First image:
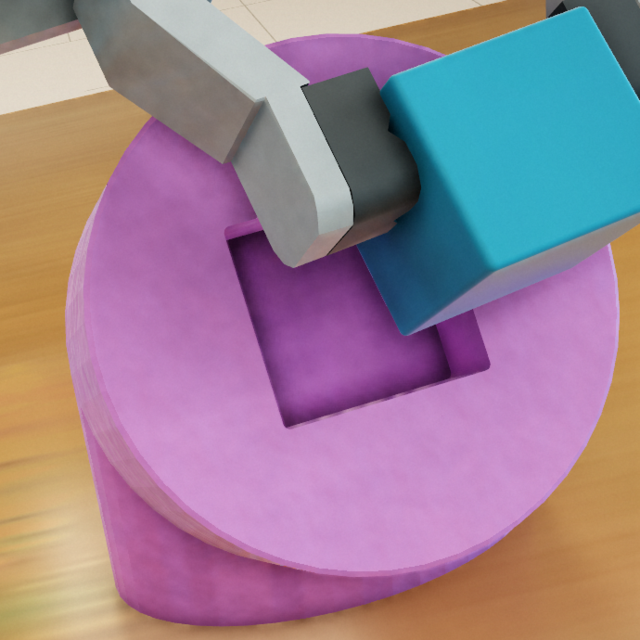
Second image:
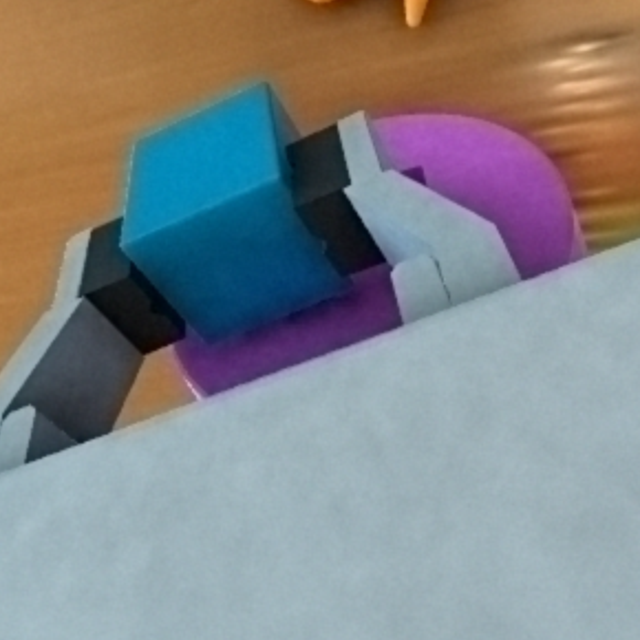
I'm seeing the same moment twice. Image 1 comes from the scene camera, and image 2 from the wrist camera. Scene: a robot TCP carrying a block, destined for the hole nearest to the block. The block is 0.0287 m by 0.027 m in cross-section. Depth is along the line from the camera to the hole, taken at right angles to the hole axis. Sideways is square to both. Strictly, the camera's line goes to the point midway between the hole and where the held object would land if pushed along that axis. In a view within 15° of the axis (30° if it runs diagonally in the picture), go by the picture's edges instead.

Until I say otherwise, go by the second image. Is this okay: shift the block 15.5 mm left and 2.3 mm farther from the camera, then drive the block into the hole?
No. That move goes the wrong way. Tilt the block's tail end 6 degrees right and 7 degrees farther from the camera, pivoting on its leading end. Twist it 6 degrees clockwise, as seen from its tail end. Shift the block 15.5 mm right and 2.3 mm farther from the camera. Then guide it straight in.
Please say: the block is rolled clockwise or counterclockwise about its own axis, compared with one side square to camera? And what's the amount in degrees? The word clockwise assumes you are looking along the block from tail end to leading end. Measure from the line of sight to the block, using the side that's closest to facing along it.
22 degrees clockwise
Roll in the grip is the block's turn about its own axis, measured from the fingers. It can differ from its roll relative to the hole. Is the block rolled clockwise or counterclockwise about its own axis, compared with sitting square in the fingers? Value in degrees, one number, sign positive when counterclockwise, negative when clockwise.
1
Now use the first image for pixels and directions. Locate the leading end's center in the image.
[444, 219]
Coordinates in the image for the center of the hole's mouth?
[357, 298]
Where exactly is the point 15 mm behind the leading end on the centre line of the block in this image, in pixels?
[491, 177]
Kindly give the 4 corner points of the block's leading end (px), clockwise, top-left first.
[316, 171], [486, 107], [573, 268], [401, 339]
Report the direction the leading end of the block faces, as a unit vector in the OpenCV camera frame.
[-0.09, 0.25, 0.96]
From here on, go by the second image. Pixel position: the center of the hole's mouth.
[351, 234]
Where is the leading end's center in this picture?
[273, 259]
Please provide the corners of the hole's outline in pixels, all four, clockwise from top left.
[279, 207], [422, 164], [445, 269], [270, 315]
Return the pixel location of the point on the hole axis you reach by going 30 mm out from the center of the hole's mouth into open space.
[292, 109]
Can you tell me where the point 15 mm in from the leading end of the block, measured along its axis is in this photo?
[235, 208]
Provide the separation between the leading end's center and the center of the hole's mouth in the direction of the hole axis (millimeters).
5.0
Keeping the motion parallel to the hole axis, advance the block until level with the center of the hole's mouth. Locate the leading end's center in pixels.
[283, 279]
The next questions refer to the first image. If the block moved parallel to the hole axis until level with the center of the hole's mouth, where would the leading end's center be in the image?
[431, 227]
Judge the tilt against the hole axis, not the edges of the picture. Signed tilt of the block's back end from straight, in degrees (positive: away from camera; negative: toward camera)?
+5°
